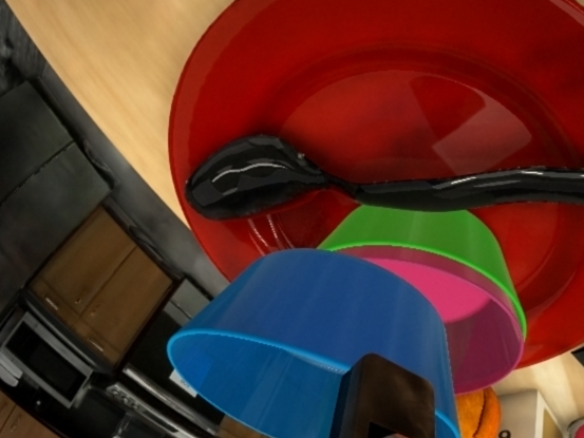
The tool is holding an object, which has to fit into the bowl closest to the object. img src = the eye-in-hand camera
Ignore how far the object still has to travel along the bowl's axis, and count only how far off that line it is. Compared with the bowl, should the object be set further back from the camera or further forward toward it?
Further back
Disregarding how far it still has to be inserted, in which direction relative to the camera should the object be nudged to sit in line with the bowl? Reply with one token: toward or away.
away
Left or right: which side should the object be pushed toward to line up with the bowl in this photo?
right
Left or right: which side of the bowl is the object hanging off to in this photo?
left
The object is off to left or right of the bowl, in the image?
Left
